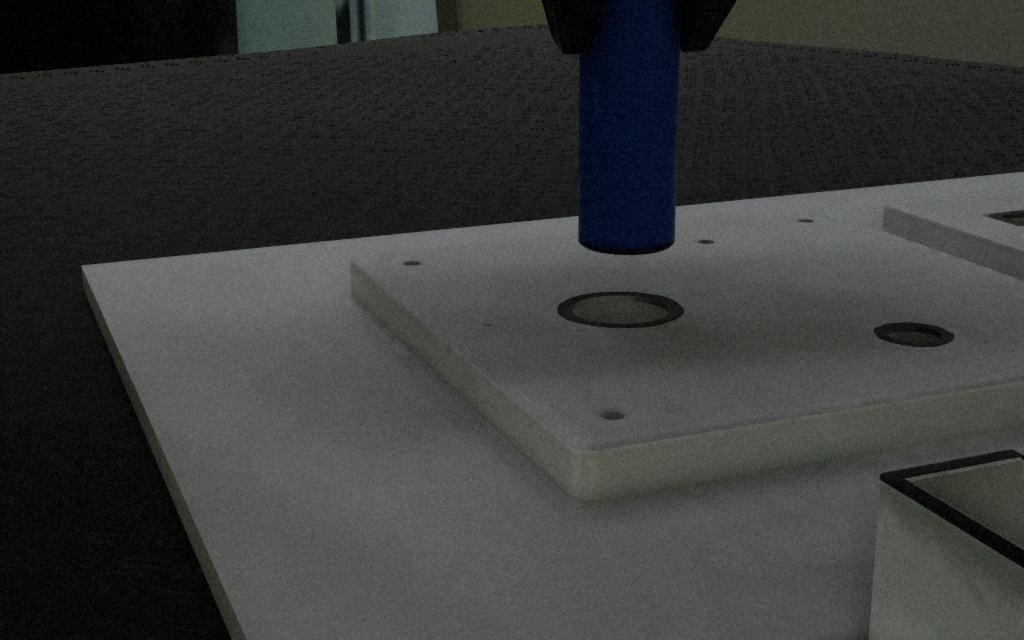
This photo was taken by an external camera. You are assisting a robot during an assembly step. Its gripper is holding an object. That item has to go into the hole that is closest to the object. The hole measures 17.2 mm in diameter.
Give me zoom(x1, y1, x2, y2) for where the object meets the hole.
zoom(400, 0, 950, 550)
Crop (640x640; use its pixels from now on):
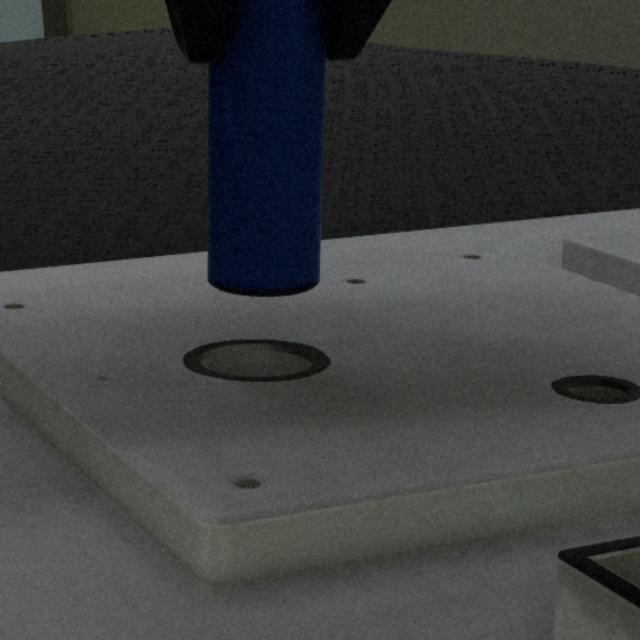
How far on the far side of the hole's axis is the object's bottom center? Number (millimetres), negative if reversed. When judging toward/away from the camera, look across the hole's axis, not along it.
-3.0
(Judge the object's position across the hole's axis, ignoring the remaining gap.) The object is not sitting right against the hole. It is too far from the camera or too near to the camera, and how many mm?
Too near to the camera, by 3.0 mm.
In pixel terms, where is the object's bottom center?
(263, 283)
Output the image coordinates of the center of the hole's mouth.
(256, 359)
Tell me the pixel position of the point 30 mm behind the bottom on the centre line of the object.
(266, 75)
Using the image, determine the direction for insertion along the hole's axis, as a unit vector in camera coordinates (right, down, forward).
[0.01, 0.96, 0.29]
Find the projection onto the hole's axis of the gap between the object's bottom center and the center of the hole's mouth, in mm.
12.6 mm
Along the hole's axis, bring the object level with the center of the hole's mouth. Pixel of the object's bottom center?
(262, 365)
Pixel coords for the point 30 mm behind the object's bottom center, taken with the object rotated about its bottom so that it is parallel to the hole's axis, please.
(266, 74)
